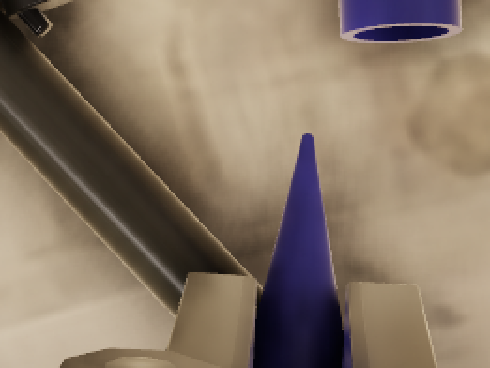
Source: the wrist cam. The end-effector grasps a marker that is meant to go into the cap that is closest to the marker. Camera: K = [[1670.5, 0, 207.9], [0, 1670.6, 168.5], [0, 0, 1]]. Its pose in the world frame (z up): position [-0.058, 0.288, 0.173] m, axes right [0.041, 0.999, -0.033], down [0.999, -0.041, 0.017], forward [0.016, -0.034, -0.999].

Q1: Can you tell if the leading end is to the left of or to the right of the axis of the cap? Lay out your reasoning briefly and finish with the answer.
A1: Leading end at [307, 134], cap at [401, 33]
Gap along the axis ≈ 9.3 mm
Pushed straight in, it lands at [303, 39]
Its miss has a component of 97.5 px left
Scale that way ≈ 10.25 px/mm
Offset = 97.5 / 10.25 = 9.5 mm
Answer: Left
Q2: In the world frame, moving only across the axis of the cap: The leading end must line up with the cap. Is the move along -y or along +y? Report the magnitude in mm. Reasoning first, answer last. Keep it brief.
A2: Move right ≈ 9.5 mm, along [-0.01, 1.00, 0.06]
Move to the far side ≈ -0.7 mm, along [0.10, 0.06, -0.99]
y: 9.5 × 1.0 + -0.7 × 0.06 = 9.5 mm
Answer: 9.5 mm +y
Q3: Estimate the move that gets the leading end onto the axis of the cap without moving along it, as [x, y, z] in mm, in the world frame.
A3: [-0.1, 9.5, 1.2]
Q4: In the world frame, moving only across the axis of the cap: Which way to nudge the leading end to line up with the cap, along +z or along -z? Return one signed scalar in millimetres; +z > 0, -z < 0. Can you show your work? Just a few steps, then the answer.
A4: Move right ≈ 9.5 mm, along [-0.01, 1.00, 0.06]
Move to the far side ≈ -0.7 mm, along [0.10, 0.06, -0.99]
z: 9.5 × 0.06 + -0.7 × -0.99 = 1.3 mm
Answer: +1.3
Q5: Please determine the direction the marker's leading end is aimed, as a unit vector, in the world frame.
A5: [-0.95, 0.09, -0.29]
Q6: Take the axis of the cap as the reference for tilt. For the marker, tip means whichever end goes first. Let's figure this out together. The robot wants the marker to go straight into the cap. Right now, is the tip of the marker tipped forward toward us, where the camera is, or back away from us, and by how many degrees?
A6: Back away from us, 11 degrees.
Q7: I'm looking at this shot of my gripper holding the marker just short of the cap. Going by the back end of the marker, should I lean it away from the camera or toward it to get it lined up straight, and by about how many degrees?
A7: Away from the camera, 11°
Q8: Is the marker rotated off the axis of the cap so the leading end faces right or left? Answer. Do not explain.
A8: Right
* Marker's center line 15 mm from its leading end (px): [300, 284]
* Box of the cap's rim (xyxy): [352, 25, 449, 41]
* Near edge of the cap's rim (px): [402, 25]
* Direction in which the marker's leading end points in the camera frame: [0.06, -0.96, 0.27]
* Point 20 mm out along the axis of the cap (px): [410, 238]
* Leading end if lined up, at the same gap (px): [405, 128]
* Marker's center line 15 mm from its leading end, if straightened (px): [314, 287]
